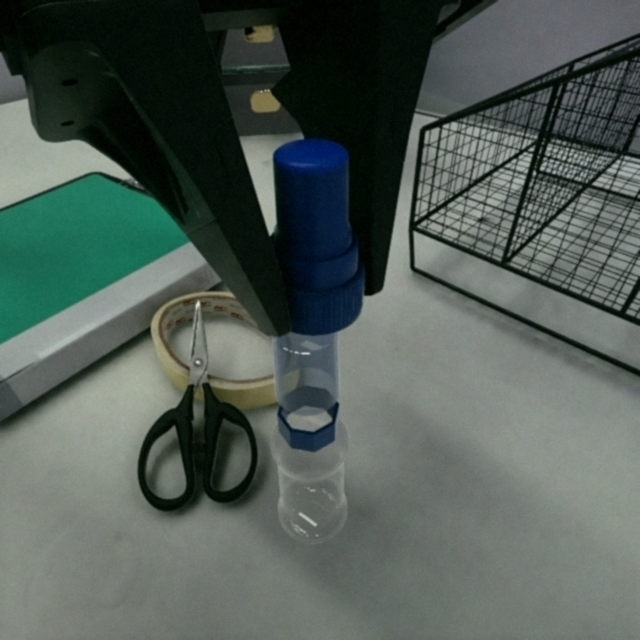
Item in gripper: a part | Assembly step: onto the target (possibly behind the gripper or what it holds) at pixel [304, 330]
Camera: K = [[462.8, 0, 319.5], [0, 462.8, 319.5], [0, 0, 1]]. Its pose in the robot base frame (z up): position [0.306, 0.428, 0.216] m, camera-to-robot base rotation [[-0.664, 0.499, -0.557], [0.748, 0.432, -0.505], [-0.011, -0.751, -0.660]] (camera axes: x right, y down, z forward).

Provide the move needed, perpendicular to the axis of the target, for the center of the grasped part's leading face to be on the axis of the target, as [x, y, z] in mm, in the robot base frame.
[2.0, -2.7, 0.0]
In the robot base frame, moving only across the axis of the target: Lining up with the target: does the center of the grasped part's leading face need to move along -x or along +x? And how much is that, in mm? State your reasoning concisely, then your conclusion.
Move right ≈ -3.3 mm, along [-0.69, 0.72, 0.00]
Move farther from the camera ≈ 0.4 mm, along [-0.72, -0.69, 0.00]
x: -3.3 × -0.69 + 0.4 × -0.72 = 2.0 mm
Final answer: +x, 2.0 mm
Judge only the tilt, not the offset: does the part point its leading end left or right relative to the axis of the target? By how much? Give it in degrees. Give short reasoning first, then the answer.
Leading end at (315, 304)
30 mm back along its center line: (312, 210)
If it were straight, that would be at (312, 211)
The difference has a component of 0.6 px left
At about 3.99 px/mm, that's 0.6 / 3.99 = 0.2 mm
Its top leans asin(0.2 / 30) = 0° that way
Final answer: 0°
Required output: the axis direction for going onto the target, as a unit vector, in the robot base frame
[0.00, 0.00, -1.00]
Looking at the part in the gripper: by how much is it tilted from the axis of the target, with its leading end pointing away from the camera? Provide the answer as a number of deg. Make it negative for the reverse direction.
-1
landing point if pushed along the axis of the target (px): (315, 330)
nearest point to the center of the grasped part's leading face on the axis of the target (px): (303, 303)
